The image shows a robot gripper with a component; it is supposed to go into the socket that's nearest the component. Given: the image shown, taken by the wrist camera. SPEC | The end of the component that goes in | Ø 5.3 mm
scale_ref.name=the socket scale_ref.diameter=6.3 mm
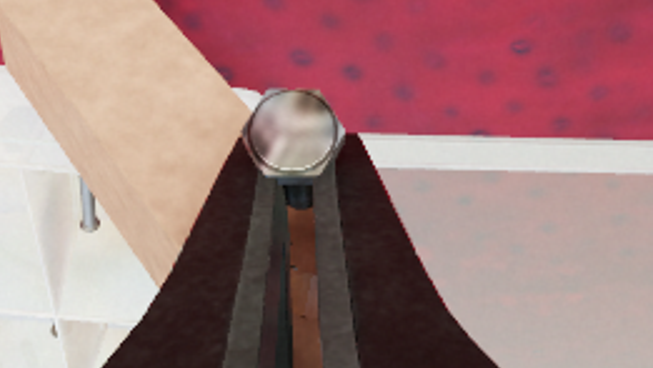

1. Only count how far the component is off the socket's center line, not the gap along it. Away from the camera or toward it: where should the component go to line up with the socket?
Toward it

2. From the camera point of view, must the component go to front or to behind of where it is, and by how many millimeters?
To front, 5.5 mm

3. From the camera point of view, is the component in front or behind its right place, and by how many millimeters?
Behind, 5.5 mm

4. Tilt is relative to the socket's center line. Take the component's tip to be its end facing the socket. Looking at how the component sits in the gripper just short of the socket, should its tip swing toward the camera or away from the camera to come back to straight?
Its tip should swing 15.5° toward the camera.

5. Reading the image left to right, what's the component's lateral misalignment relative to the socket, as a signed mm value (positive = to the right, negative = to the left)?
-3.2 mm

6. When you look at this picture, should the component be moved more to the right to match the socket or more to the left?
right

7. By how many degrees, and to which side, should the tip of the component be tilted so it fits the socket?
5.3° to the left

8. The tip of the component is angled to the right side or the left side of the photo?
It is angled to the right side.
